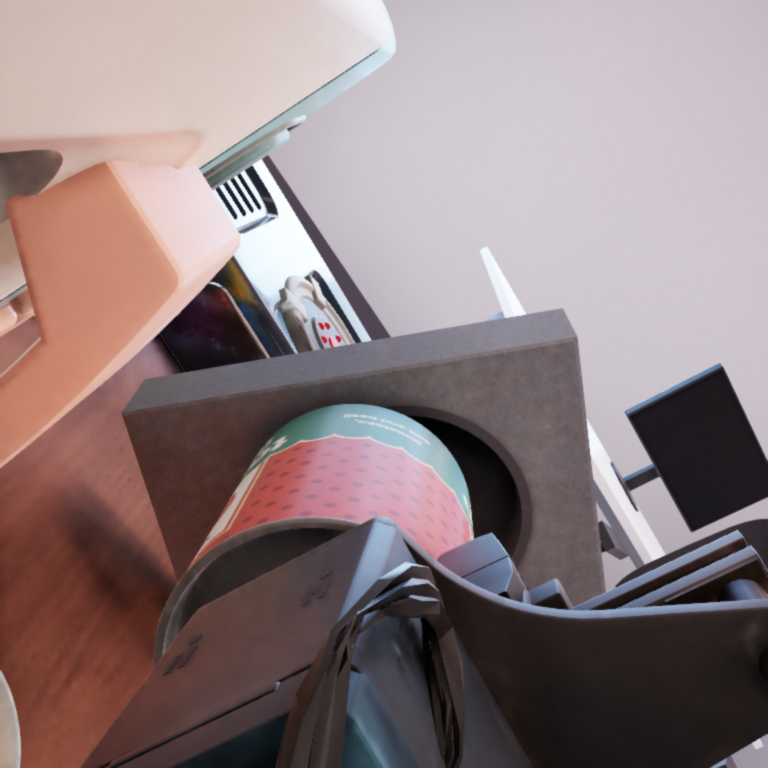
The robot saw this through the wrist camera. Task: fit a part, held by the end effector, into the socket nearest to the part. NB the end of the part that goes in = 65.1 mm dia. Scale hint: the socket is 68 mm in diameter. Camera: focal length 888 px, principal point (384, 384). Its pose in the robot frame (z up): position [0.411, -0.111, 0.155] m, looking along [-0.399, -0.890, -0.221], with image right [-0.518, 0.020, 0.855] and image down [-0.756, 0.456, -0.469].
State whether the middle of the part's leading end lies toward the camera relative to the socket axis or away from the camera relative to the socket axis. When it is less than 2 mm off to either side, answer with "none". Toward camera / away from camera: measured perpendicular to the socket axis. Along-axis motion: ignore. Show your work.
Leading end at (355, 513), socket at (405, 520)
Gap along the axis ≈ 6.9 mm
Pushed straight in, it lands at (356, 501)
Its miss has a component of 17.2 px toward the camera
Scale that way ≈ 2.96 px/mm
Offset = 17.2 / 2.96 = 5.8 mm
Answer: toward
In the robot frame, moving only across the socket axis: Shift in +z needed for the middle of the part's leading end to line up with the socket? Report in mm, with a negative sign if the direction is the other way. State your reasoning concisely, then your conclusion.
Move right ≈ 14.3 mm, along [-0.55, 0.05, 0.83]
Move away from the camera ≈ 5.8 mm, along [-0.83, 0.07, -0.56]
z: 14.3 × 0.83 + 5.8 × -0.56 = 8.6 mm
Answer: 8.6
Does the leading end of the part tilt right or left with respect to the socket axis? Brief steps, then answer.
Leading end at (355, 513)
10 mm back along its center line: (352, 527)
If it were straight, that would be at (353, 532)
The difference has a component of 1.5 px left
At about 3.67 px/mm, that's 1.5 / 3.67 = 0.4 mm
Its rear end leans asin(0.4 / 10) = 2° that way, so its leading end points right
Answer: right
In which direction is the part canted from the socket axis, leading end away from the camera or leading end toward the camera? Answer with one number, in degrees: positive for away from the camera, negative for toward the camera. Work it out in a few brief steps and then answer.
Leading end at (355, 513)
10 mm back along its center line: (352, 527)
If it were straight, that would be at (353, 532)
The difference has a component of 4.6 px toward the camera
At about 3.14 px/mm, that's 4.6 / 3.14 = 1.5 mm
Its rear end leans asin(1.5 / 10) = 9° that way, so its leading end points away from the camera
Answer: 9
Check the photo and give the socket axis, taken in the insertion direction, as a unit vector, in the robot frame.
[-0.08, -1.00, 0.00]
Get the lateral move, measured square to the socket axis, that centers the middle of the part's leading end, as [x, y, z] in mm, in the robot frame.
[-12.8, 1.1, 8.7]
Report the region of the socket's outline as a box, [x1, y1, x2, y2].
[289, 416, 521, 615]
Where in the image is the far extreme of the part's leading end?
(350, 617)
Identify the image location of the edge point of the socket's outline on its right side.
(521, 526)
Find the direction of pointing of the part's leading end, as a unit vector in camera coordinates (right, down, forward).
[0.06, -0.25, 0.97]
